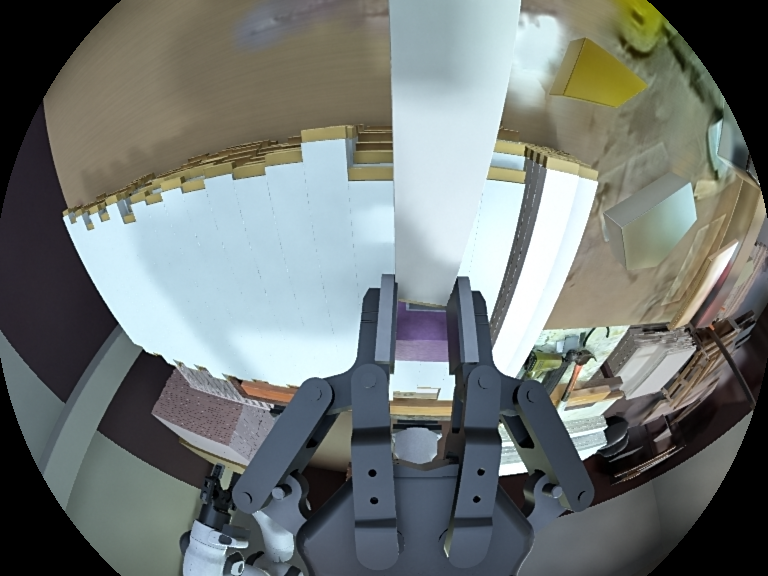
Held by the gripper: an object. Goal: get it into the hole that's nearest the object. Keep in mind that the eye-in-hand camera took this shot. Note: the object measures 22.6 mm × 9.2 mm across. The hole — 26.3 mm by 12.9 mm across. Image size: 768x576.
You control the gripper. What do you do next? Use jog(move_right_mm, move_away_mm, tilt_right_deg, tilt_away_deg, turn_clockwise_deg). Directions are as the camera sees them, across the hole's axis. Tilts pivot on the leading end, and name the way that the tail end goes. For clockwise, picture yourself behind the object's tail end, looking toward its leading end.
jog(5.8, 13.9, 0, 0, -8)

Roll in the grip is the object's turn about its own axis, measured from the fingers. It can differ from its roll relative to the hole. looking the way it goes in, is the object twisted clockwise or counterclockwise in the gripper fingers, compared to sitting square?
clockwise

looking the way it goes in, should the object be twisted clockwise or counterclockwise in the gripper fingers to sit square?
counterclockwise

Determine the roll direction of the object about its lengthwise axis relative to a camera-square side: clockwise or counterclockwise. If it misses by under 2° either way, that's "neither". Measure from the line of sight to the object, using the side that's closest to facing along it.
neither

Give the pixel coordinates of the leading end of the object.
[421, 300]

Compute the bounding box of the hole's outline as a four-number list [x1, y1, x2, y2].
[409, 288, 457, 310]

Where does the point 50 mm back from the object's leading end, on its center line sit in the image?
[433, 221]

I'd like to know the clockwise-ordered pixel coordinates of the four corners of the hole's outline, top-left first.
[409, 288], [455, 290], [457, 310], [409, 309]

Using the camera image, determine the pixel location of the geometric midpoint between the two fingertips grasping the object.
[424, 299]

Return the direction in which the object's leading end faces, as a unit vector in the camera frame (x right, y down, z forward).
[0.04, 0.52, 0.85]

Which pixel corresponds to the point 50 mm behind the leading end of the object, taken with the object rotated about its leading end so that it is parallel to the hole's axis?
[432, 221]

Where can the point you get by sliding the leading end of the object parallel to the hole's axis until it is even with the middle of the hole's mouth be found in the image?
[418, 320]
